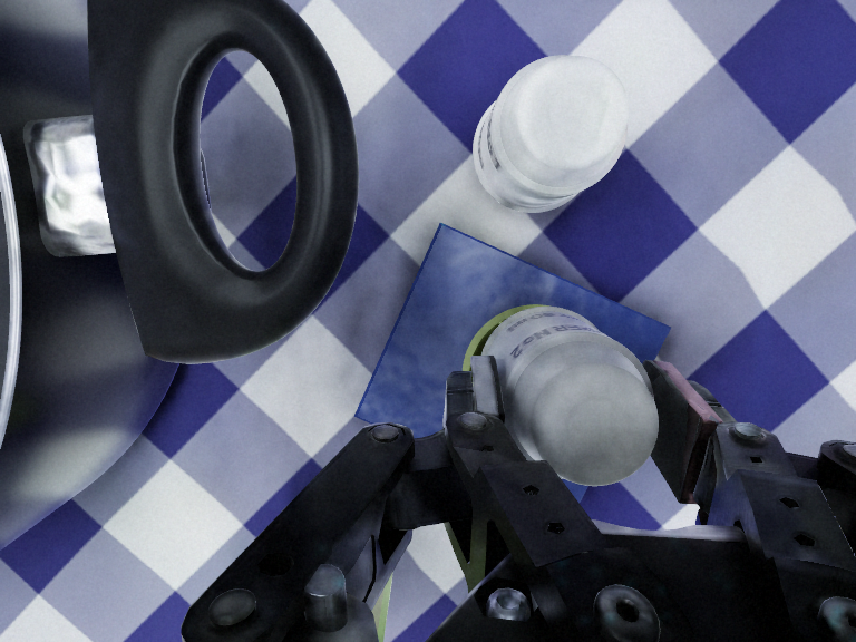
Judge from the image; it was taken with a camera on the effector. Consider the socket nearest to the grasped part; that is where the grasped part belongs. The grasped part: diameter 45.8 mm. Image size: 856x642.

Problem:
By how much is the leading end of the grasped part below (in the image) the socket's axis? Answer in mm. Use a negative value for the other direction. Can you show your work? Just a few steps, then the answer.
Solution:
Leading end at (545, 372), socket at (533, 375)
Gap along the axis ≈ 14.5 mm
Pushed straight in, it lands at (538, 363)
Its miss has a component of 12.7 px up in the image
Scale that way ≈ 2.64 px/mm
Offset = 12.7 / 2.64 = 4.8 mm
Answer: -4.8
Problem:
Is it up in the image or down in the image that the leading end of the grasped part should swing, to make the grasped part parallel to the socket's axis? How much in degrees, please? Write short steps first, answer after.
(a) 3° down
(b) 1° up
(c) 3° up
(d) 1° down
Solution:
Leading end at (545, 372)
50 mm back along its center line: (577, 406)
If it were straight, that would be at (577, 418)
The difference has a component of 11.2 px up in the image
At about 3.74 px/mm, that's 11.2 / 3.74 = 3.0 mm
Its back end leans asin(3.0 / 50) = 3° that way, so its leading end points down in the image
Answer: c
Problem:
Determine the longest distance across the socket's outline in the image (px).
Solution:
130 px
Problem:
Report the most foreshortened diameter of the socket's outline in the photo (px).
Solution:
124 px
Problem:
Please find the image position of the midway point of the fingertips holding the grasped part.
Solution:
(563, 385)
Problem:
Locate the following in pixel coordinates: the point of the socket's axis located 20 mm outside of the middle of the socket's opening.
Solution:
(542, 390)
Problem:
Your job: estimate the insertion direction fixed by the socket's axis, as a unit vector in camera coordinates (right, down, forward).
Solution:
[0.03, -0.15, 0.99]
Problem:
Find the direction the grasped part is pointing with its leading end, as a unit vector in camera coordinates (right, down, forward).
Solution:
[0.03, -0.09, 1.00]
